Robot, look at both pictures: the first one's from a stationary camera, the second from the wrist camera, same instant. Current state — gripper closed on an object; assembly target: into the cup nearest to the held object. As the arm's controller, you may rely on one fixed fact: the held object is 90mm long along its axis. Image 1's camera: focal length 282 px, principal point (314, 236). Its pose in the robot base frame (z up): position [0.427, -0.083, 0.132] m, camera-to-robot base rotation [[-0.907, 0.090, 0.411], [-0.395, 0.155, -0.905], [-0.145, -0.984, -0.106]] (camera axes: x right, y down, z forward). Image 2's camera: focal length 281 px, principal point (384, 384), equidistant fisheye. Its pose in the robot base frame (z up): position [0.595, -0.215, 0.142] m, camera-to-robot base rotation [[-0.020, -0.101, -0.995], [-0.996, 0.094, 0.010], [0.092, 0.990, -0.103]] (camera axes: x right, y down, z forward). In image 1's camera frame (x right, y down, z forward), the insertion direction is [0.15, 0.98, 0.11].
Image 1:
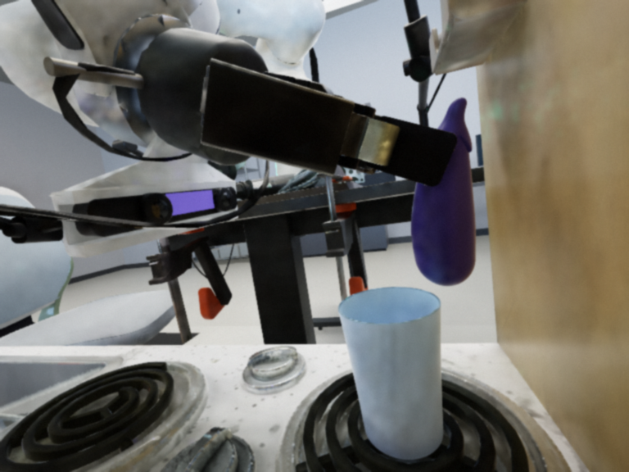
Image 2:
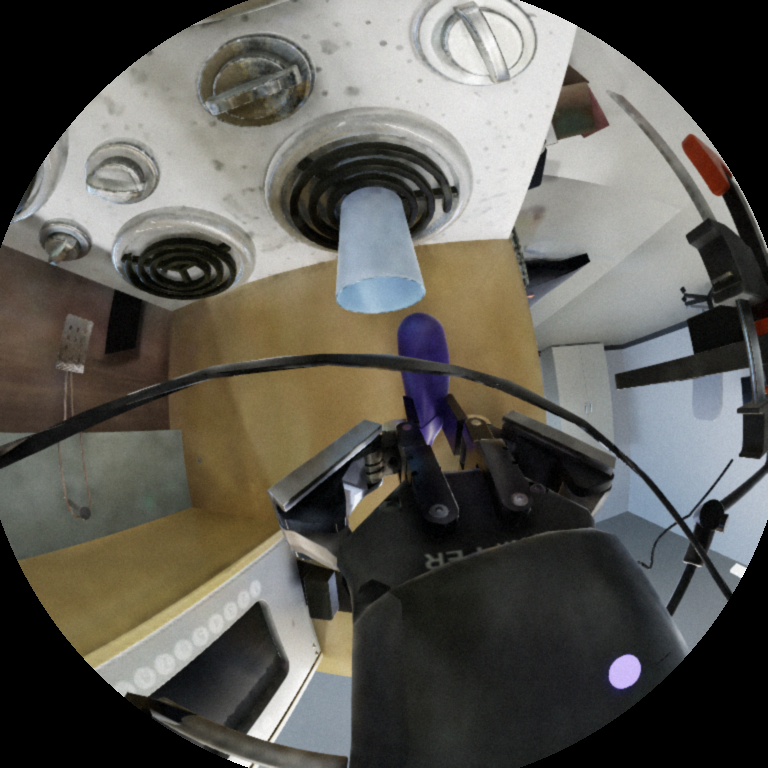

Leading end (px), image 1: (446, 284)
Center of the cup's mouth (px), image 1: (386, 302)
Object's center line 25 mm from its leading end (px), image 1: (445, 237)
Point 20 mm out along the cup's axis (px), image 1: (381, 262)
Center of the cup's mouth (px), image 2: (380, 297)
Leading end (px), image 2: (417, 313)
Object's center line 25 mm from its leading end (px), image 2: (422, 351)
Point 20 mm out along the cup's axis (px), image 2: (384, 332)
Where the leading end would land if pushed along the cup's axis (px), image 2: (417, 311)
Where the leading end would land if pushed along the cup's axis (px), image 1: (446, 287)
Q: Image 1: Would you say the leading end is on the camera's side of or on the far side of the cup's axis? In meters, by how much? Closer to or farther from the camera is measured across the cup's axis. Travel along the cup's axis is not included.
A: 0.020 m to the far side
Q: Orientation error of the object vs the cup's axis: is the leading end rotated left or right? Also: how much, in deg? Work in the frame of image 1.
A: 5 deg left
